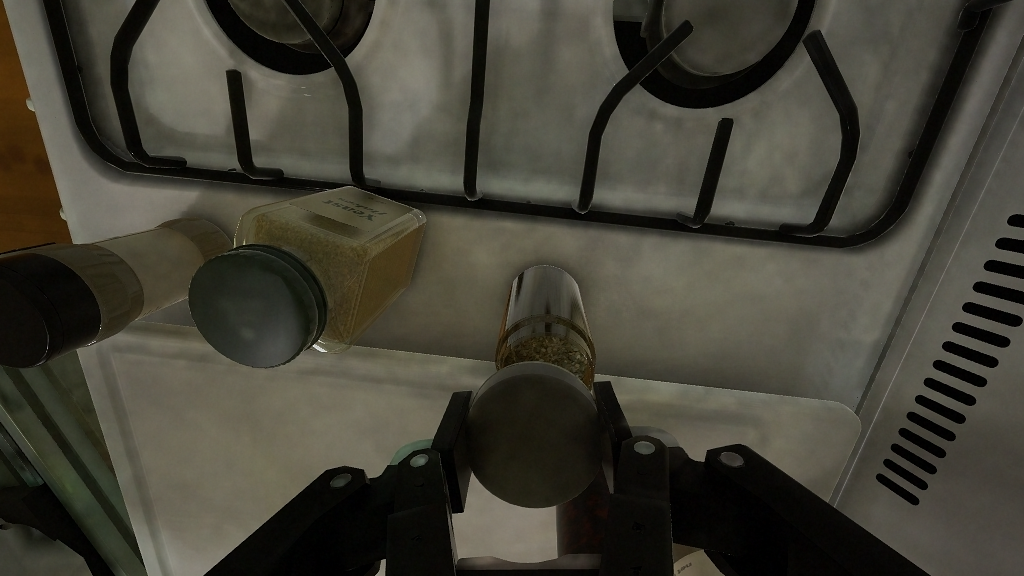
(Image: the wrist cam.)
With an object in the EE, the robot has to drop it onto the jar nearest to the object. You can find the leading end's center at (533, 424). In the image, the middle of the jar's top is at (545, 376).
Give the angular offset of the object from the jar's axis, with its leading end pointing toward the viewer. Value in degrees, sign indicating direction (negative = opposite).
-13

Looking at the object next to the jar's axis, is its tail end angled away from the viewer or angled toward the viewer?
Toward

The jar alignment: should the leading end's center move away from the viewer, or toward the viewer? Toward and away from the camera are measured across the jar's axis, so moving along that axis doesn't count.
Toward

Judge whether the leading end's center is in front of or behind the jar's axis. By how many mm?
Behind, 3.4 mm

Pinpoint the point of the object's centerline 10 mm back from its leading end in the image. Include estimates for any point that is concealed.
(533, 438)

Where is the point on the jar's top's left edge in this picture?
(496, 375)

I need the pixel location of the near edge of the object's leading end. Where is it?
(534, 360)

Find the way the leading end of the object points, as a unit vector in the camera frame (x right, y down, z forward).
[0.07, -0.11, 0.99]

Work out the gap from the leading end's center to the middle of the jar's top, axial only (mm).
25.2 mm

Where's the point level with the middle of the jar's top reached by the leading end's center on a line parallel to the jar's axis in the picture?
(535, 383)

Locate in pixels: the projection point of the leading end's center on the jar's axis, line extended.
(545, 416)
